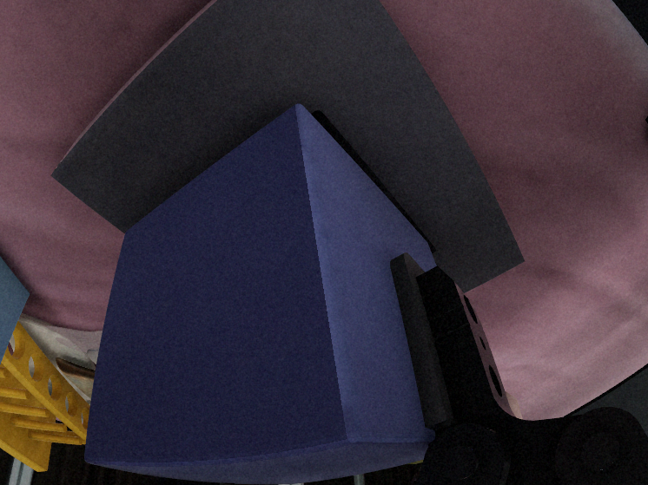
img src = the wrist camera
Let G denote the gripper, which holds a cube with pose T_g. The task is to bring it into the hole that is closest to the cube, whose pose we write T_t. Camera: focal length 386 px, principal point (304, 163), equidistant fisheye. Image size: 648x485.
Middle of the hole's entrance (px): (300, 242)
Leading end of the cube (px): (284, 240)
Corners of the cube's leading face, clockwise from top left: (124, 230), (299, 99), (428, 241), (276, 315)
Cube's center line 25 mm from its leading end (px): (290, 313)
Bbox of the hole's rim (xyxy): [151, 108, 437, 318]
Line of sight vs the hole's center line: 48 degrees
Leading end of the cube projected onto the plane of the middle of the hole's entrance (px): (284, 226)
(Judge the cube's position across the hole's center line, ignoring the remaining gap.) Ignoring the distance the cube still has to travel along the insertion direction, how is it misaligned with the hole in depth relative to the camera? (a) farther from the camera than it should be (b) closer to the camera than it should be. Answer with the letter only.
b
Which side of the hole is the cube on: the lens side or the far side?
the lens side
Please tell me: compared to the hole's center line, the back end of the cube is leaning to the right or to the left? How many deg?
4 degrees right
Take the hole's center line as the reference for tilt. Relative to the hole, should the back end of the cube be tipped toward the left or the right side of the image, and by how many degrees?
Toward the left side, 4 degrees
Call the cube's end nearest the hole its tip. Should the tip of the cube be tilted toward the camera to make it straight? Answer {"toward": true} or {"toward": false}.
{"toward": false}
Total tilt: 5 degrees
